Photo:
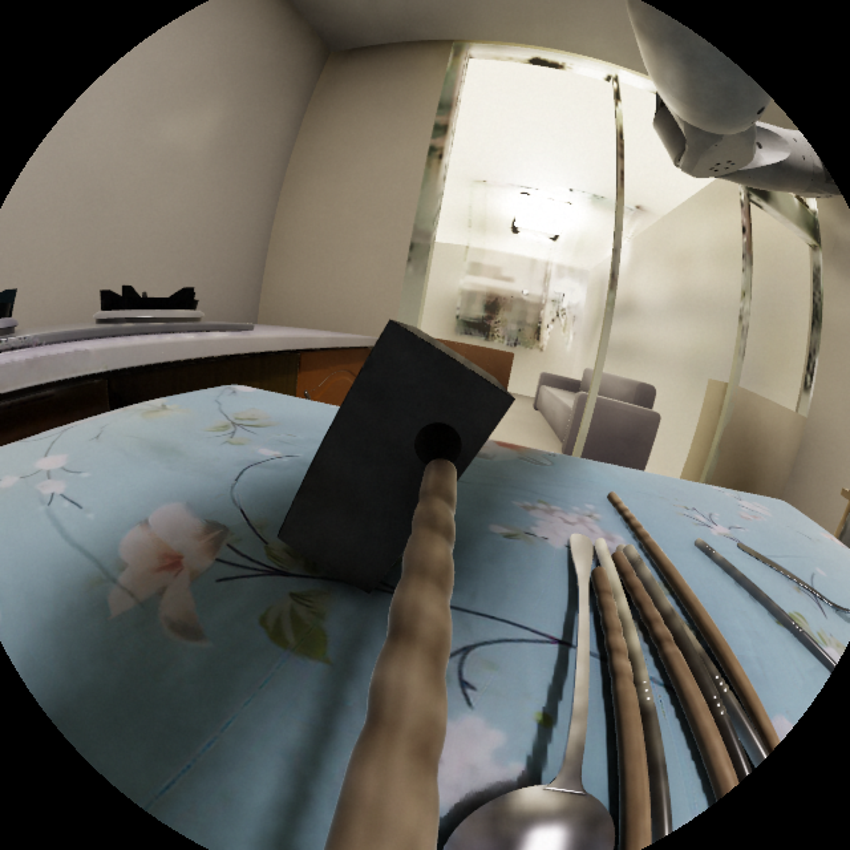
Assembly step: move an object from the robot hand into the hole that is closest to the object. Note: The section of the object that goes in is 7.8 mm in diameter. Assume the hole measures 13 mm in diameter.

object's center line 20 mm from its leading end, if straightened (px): (434, 513)
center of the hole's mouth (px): (438, 445)
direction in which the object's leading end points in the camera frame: [0.10, -0.26, 0.96]
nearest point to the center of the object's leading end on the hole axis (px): (434, 461)
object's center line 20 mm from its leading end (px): (435, 513)
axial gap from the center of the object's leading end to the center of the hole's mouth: 11.8 mm
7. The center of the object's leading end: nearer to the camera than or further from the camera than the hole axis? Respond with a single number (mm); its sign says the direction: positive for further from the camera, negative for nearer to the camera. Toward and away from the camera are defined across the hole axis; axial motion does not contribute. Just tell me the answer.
+2.6
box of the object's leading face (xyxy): [424, 457, 456, 486]
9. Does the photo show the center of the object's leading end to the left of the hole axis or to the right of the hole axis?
right
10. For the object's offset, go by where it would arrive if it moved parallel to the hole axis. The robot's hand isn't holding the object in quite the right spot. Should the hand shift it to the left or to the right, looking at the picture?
It should shift it to the left.
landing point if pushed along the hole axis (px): (443, 455)
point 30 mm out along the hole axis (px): (427, 495)
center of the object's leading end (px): (440, 472)
